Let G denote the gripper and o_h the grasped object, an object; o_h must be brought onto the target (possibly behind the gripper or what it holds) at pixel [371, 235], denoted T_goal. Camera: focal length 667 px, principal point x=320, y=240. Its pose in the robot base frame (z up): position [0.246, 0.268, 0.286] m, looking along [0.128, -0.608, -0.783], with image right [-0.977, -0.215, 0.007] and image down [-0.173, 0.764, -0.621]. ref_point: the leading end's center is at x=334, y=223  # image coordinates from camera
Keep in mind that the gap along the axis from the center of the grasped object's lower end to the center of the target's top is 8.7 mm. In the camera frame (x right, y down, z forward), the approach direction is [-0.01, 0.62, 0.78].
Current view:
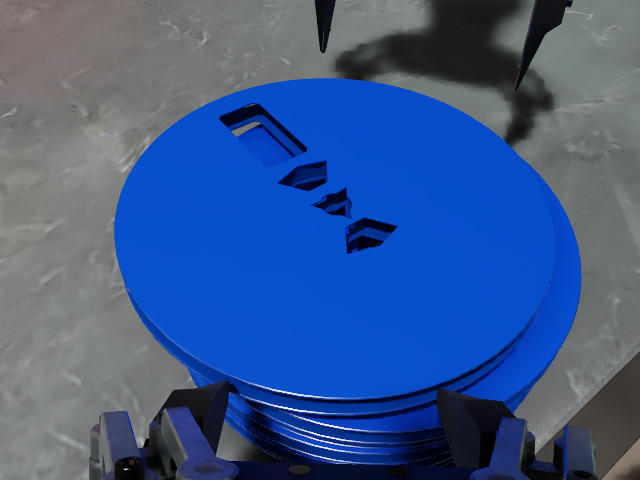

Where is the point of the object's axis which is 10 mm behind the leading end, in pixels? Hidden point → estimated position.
x=335, y=206
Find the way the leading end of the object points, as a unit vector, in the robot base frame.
[0.01, 0.07, -1.00]
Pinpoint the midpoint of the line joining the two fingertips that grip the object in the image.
x=332, y=389
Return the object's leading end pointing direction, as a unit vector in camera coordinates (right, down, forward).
[-0.03, 0.67, 0.74]
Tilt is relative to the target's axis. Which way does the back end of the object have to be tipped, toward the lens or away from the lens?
Toward the lens
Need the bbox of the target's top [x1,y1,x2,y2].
[164, 101, 582, 432]
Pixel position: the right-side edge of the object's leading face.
x=546, y=241
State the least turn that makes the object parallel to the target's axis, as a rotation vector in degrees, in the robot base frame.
[-4, 1, 0]
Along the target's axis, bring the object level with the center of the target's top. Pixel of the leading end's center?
x=334, y=236
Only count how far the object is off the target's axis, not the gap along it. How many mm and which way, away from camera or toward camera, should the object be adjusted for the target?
1.9 mm away from the camera.
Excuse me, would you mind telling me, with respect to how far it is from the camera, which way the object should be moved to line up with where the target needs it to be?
Farther from the camera
